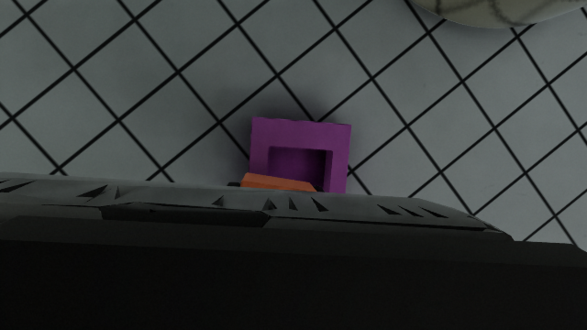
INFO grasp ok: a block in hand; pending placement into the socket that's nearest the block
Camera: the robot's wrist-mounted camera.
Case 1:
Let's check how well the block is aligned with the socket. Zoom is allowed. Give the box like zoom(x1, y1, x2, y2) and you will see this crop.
zoom(190, 100, 420, 330)
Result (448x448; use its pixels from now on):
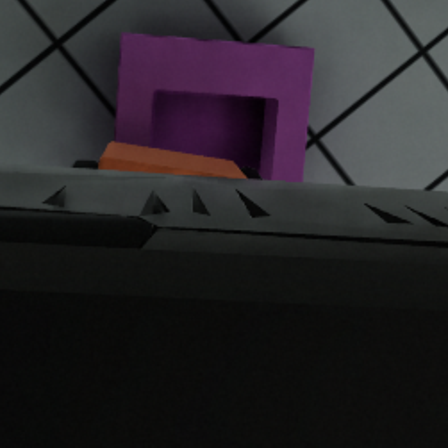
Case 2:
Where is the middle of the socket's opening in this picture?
(211, 155)
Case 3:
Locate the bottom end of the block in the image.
(162, 211)
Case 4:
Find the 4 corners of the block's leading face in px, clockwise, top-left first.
(108, 140), (234, 160), (214, 280), (89, 261)
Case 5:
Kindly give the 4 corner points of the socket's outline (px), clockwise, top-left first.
(153, 89), (278, 98), (268, 218), (144, 211)
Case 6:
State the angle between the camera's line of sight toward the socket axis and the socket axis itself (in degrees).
10°
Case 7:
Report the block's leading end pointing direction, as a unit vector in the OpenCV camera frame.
[-0.07, -0.09, 0.99]
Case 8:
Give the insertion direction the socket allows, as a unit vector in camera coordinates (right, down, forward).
[-0.09, -0.11, 0.99]
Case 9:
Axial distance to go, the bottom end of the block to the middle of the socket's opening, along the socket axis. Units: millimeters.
Unclear from nearly end-on: about 4 to 25 mm. A side view would settle it.
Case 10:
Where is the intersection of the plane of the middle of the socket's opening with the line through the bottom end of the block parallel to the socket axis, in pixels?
(160, 202)
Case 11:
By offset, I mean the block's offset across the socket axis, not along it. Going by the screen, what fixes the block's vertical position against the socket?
Bring it higher
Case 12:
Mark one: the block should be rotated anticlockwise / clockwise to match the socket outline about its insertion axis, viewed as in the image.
anticlockwise
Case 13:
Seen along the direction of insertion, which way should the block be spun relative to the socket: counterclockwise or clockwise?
It should be spun counterclockwise.
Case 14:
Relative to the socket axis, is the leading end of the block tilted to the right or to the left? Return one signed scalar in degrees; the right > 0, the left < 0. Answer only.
1
